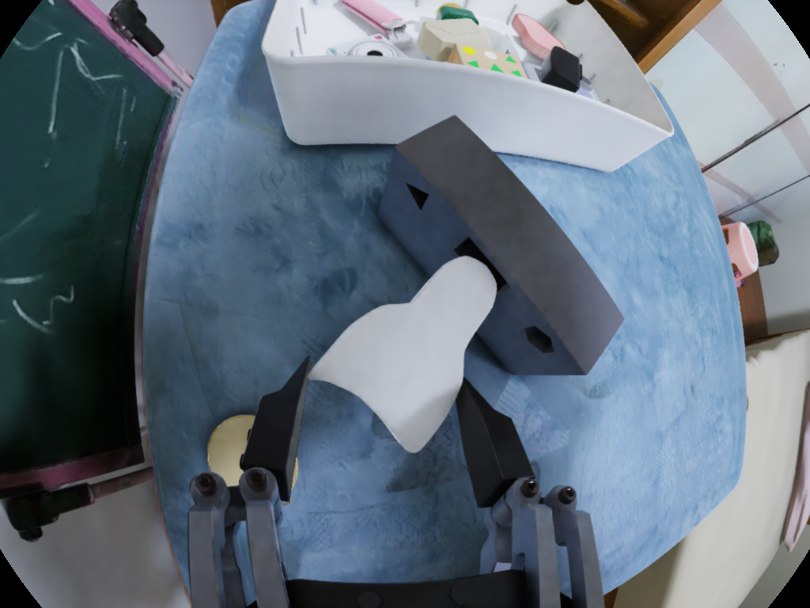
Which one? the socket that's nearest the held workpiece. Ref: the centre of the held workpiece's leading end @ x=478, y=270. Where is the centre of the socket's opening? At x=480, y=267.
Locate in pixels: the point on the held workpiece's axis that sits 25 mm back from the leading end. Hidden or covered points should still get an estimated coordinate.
x=447, y=308
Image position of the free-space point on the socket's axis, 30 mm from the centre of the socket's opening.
x=436, y=306
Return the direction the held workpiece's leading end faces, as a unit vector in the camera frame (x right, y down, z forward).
[0.63, -0.72, 0.30]
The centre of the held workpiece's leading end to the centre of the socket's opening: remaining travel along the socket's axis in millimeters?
2.5 mm
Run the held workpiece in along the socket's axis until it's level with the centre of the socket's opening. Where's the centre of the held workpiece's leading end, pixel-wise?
x=481, y=267
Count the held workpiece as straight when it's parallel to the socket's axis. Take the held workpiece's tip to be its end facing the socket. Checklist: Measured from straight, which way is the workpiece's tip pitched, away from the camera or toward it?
The tip is pitched 2° away from the camera.
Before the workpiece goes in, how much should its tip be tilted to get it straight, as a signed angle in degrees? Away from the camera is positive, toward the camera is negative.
-2°
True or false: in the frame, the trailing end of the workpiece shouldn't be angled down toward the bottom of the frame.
True
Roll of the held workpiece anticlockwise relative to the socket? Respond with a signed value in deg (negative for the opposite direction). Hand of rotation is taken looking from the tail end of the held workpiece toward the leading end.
0
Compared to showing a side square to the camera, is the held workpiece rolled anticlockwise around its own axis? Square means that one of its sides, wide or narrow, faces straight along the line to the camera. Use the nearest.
no
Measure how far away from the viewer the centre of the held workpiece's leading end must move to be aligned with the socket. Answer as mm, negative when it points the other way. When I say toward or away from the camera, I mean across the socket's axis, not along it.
0.3
